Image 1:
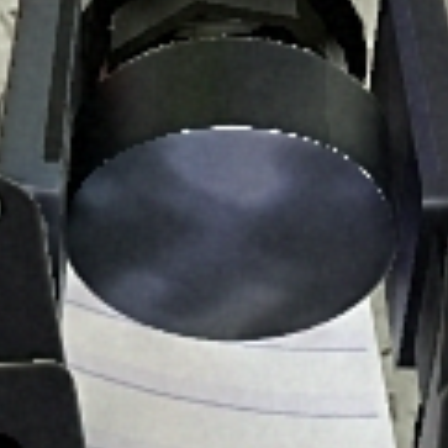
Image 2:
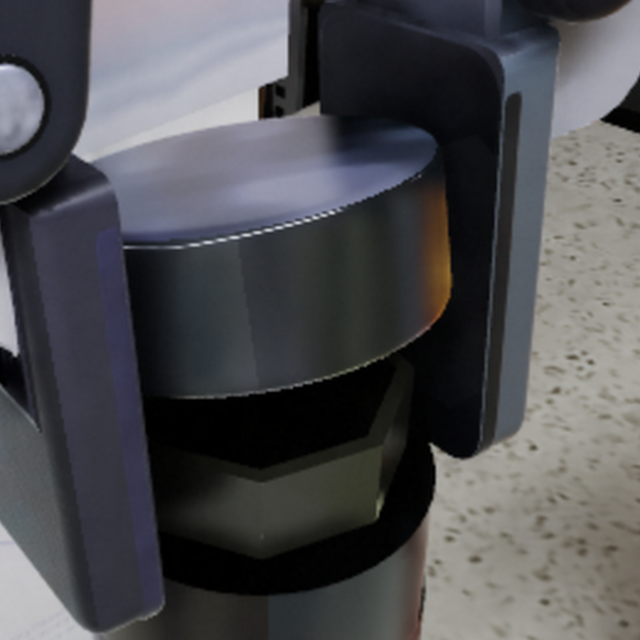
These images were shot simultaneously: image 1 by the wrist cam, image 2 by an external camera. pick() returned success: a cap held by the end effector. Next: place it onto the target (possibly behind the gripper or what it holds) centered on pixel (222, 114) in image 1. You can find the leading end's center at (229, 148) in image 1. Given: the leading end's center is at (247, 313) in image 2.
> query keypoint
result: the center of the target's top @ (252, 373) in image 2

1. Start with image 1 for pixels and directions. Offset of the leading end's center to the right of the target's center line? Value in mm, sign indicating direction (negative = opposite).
0.5
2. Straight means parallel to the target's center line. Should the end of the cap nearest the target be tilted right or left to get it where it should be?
left
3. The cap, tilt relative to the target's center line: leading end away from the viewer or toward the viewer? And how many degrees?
toward, 15 degrees
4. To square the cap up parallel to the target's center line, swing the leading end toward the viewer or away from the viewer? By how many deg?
away, 15 degrees
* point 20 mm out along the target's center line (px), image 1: (228, 225)
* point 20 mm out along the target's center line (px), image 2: (252, 164)
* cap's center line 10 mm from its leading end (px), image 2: (230, 197)
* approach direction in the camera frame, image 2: [0.08, 0.78, 0.62]
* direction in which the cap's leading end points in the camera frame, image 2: [0.18, 0.90, 0.40]
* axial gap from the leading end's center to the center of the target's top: 6.5 mm
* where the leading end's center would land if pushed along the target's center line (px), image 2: (247, 375)
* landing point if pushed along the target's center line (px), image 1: (227, 114)
